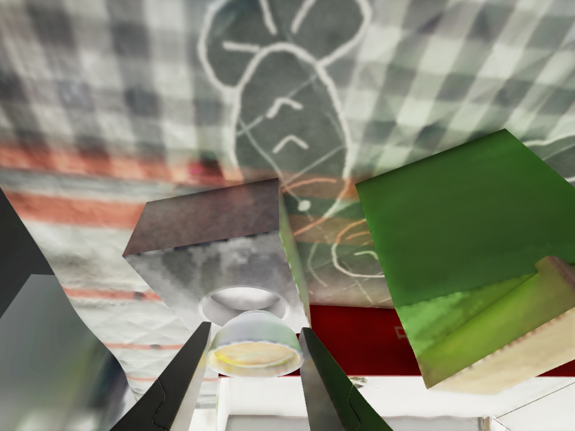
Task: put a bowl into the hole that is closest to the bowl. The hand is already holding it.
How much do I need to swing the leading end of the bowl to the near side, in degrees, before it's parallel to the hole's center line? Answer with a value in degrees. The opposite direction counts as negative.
-0.9

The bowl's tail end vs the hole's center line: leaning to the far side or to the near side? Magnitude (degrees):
far side, 0.9°

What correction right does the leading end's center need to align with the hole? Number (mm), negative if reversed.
-6.0

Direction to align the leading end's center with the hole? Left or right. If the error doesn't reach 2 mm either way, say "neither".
left

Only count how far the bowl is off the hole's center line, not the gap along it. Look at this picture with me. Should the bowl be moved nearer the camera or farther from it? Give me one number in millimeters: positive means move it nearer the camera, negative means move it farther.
+2.0 mm

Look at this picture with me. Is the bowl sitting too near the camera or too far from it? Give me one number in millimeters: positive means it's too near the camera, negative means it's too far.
-2.0 mm

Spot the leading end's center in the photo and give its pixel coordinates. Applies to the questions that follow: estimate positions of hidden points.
[257, 319]

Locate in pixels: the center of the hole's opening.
[244, 310]

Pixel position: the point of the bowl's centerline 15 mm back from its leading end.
[255, 352]

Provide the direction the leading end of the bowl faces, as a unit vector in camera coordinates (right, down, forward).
[-0.03, -0.70, 0.72]

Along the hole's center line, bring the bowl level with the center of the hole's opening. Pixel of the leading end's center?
[257, 313]

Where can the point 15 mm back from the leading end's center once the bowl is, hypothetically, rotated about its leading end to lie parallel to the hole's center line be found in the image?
[255, 352]
